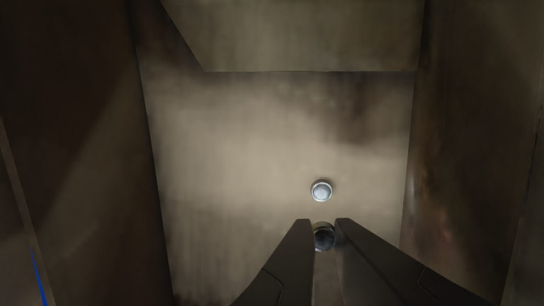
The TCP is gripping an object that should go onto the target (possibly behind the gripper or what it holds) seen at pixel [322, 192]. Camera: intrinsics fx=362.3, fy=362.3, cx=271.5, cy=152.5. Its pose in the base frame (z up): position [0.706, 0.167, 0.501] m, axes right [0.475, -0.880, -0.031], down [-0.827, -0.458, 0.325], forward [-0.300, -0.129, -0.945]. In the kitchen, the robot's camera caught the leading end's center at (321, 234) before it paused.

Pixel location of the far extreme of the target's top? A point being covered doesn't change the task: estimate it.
(324, 202)
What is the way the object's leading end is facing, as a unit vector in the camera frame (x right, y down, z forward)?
[0.01, -0.26, 0.97]
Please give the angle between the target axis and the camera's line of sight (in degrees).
26°
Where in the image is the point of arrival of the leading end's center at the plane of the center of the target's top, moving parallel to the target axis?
(312, 186)
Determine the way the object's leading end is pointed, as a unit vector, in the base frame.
[-0.07, -0.01, -1.00]
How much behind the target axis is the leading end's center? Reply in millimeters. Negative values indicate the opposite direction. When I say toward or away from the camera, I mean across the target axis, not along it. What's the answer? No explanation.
-3.3
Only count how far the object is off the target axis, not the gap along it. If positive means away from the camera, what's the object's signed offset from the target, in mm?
-3.3 mm
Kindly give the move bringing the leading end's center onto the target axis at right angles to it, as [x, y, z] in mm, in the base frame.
[-0.5, -4.4, 0.0]
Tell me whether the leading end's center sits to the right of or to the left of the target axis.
left
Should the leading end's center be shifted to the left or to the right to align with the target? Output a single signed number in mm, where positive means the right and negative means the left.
3.0
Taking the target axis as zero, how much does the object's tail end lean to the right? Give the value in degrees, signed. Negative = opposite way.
2
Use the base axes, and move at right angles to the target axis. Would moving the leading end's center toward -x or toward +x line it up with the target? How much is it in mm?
-x, 0.5 mm
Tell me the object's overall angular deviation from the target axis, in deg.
4°
